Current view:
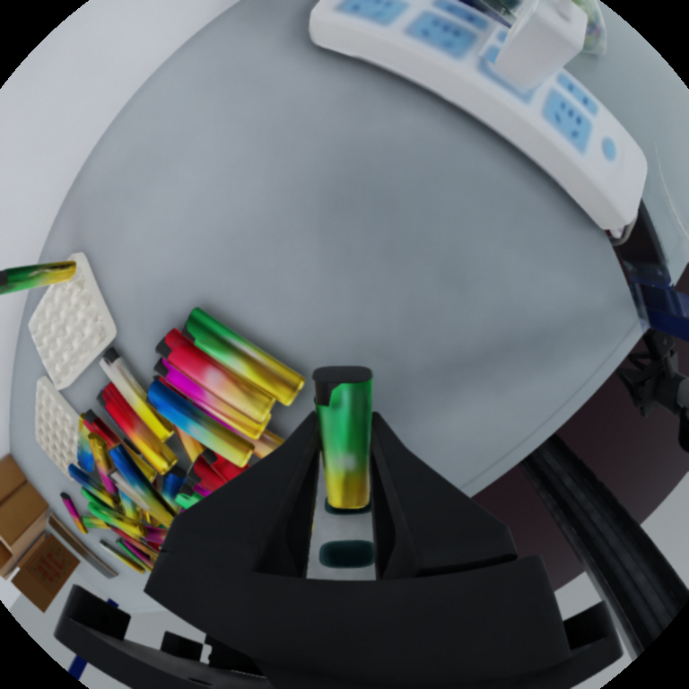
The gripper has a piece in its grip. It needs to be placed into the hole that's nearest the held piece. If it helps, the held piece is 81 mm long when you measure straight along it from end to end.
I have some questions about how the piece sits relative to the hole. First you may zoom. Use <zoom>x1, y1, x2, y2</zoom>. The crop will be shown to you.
<zoom>280, 390, 450, 560</zoom>
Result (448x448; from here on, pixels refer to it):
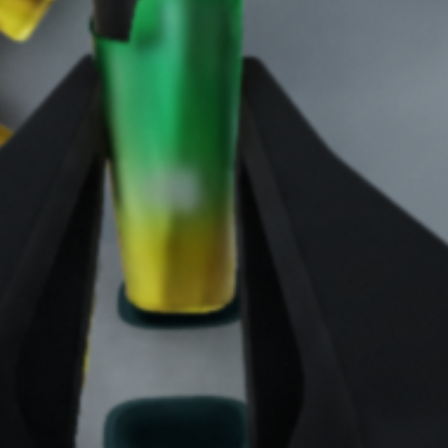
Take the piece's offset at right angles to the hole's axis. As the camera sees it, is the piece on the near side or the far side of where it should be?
the near side
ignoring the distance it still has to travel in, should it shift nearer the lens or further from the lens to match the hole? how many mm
further from the lens, 4.2 mm
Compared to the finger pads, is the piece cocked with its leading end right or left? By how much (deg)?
2.5° right
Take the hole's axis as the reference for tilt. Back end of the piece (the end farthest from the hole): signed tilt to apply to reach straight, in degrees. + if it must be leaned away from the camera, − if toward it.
1.6°
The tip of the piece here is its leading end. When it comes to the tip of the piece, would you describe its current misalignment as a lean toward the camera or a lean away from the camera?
Away
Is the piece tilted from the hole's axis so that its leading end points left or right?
Left
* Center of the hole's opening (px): (184, 297)
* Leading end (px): (180, 293)
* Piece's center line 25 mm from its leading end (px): (176, 220)
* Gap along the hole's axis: 0.82 cm
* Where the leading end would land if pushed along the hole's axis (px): (185, 313)
